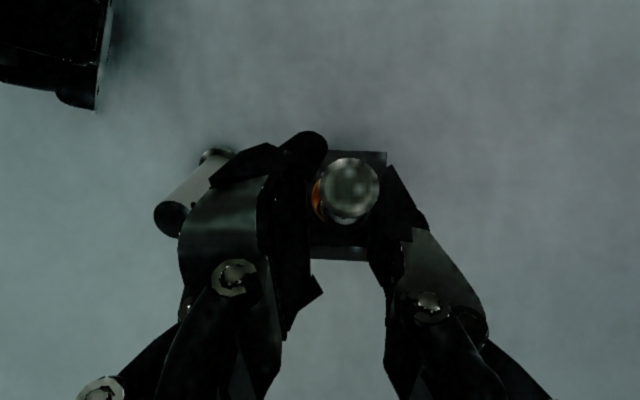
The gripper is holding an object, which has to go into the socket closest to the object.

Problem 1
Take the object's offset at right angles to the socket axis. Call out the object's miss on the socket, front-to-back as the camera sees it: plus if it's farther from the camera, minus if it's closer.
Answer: -4.8 mm

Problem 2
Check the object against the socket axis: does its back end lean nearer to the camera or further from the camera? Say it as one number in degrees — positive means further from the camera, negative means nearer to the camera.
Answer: -11

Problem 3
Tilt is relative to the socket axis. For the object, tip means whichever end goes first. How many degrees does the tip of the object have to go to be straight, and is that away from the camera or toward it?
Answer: 11°, toward the camera
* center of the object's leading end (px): (345, 206)
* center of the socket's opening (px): (340, 197)
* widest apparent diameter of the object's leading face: 50 px
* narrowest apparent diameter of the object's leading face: 49 px
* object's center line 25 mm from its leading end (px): (346, 201)
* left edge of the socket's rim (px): (313, 196)
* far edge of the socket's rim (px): (341, 171)
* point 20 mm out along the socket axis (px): (341, 180)
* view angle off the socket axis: 17°
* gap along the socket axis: 3.8 mm
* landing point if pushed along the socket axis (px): (345, 209)
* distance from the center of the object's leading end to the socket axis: 5.1 mm
